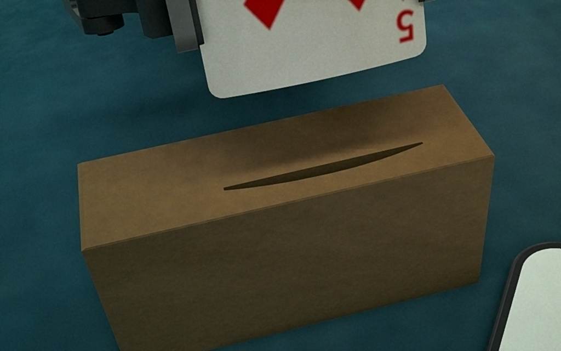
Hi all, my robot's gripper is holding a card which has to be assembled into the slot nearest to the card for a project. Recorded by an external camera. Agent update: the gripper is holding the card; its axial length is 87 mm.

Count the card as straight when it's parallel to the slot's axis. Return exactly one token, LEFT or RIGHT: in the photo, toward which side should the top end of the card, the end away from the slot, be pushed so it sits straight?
RIGHT
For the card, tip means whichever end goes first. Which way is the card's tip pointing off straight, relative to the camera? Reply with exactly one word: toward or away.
toward
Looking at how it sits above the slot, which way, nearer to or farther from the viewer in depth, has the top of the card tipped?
Away from the viewer
